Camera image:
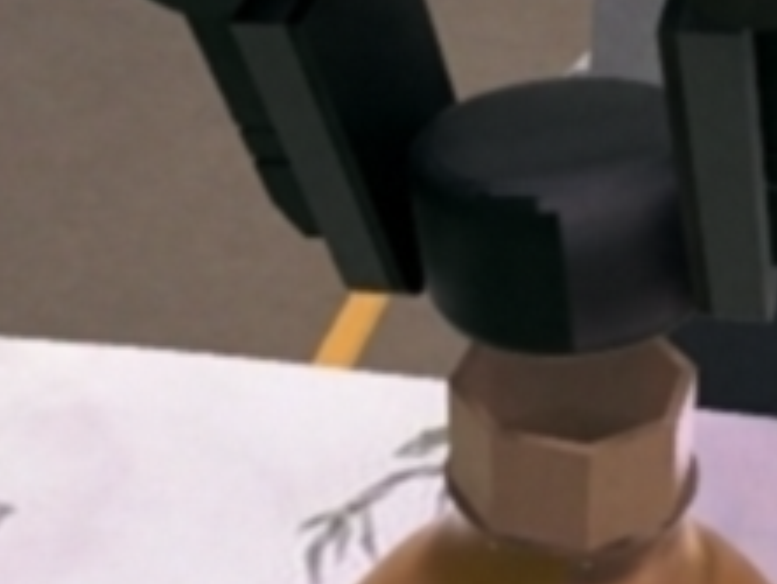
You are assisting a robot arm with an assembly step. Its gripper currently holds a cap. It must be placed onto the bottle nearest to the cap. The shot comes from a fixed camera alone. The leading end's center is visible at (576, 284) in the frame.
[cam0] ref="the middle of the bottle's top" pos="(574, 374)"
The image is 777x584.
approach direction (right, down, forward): [-0.03, 0.87, 0.49]
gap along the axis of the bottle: 5.4 mm
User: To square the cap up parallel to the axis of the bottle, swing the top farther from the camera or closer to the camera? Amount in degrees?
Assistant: closer, 1°
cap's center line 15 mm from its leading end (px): (561, 152)
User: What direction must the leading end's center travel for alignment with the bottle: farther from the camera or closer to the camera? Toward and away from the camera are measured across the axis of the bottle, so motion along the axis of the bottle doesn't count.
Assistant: closer
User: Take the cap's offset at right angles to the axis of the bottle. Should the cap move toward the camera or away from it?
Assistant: toward
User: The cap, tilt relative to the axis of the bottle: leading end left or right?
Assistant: right
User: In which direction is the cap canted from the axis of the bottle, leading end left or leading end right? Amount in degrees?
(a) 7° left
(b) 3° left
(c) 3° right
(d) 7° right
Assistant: d
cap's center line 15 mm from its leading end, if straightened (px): (580, 153)
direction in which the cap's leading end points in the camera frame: [0.09, 0.88, 0.47]
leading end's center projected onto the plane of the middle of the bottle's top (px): (575, 329)
